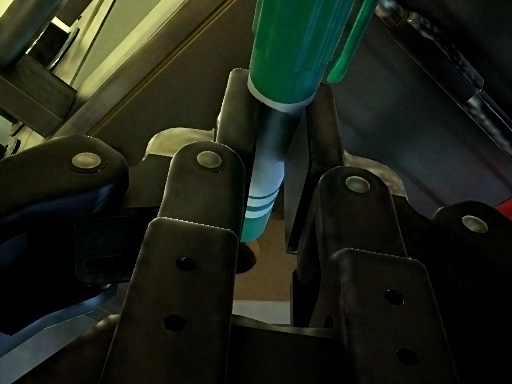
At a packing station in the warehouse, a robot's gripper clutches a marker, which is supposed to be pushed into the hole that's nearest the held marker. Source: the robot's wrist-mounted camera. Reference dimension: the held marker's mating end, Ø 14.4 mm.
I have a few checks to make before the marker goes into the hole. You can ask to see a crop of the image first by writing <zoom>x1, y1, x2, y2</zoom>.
<zoom>130, 130, 310, 310</zoom>
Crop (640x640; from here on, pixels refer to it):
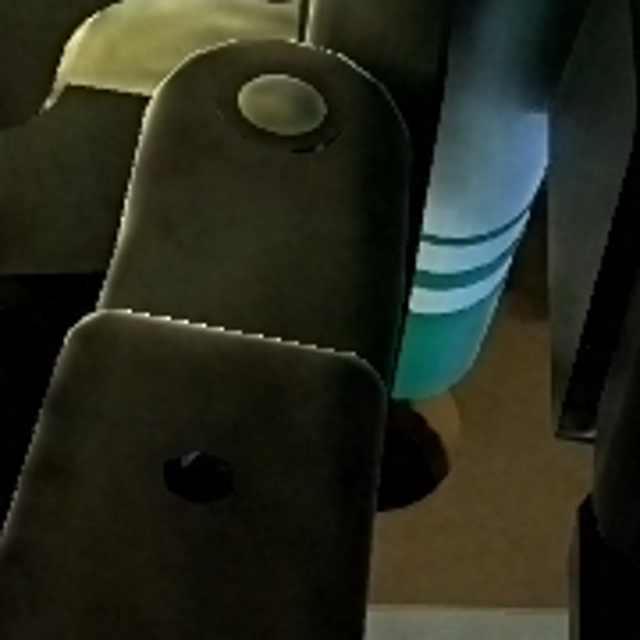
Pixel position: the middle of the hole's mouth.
[372, 427]
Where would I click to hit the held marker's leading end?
[403, 326]
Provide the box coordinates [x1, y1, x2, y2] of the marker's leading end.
[325, 253, 481, 400]
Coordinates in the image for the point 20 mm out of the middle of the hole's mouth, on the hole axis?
[395, 343]
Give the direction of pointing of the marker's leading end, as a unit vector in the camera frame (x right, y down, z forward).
[-0.12, 0.39, 0.91]
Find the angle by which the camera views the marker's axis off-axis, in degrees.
21
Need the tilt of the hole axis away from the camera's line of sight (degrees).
23
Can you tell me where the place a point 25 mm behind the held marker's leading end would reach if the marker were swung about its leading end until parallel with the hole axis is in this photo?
[438, 199]
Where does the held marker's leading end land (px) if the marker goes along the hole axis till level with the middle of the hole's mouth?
[386, 387]
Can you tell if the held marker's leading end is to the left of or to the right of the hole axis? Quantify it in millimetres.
0.3 mm right
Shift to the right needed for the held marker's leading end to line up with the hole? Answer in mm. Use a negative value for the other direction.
-0.3
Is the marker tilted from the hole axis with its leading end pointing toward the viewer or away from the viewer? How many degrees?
4 degrees away
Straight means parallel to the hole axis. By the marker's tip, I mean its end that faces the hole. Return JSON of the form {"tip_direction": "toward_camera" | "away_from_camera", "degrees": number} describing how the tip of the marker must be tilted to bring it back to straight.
{"tip_direction": "toward_camera", "degrees": 4}
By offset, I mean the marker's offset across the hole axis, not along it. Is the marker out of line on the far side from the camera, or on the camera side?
On the far side from the camera, 4.5 mm.
